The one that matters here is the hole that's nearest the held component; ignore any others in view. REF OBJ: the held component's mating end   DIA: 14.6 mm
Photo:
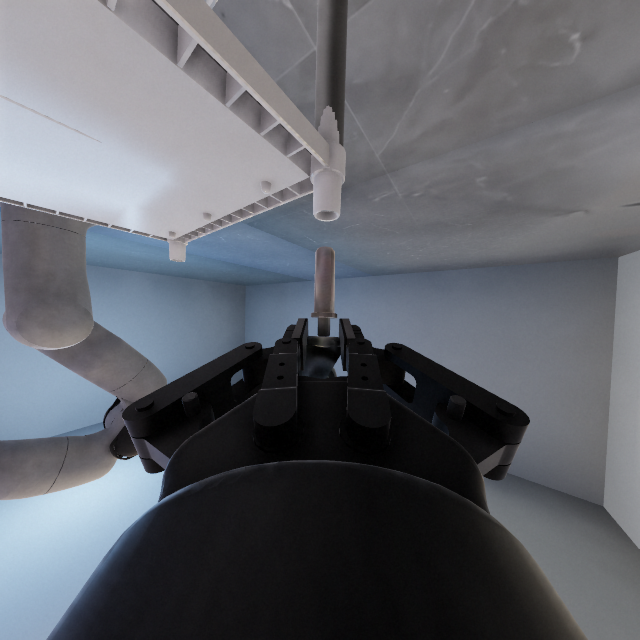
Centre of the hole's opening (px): (326, 215)
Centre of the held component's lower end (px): (325, 249)
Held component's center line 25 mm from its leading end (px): (324, 282)
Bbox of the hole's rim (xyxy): [316, 211, 336, 220]
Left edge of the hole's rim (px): (316, 215)
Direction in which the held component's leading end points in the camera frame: [0.04, -1.00, 0.05]
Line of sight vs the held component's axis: 68.7°
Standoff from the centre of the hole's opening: 25.7 mm
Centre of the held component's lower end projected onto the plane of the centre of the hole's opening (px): (326, 214)
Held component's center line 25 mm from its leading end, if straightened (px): (324, 283)
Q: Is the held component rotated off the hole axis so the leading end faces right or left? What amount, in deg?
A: 0.4° right
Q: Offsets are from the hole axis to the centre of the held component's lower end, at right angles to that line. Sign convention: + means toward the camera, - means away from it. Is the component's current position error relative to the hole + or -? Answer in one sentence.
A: The error is +.
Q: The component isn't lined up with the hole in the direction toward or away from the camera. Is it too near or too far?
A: Too near
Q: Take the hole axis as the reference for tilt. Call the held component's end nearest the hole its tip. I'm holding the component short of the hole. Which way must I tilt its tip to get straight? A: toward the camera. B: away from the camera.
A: A
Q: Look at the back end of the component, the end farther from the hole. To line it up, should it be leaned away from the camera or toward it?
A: Away
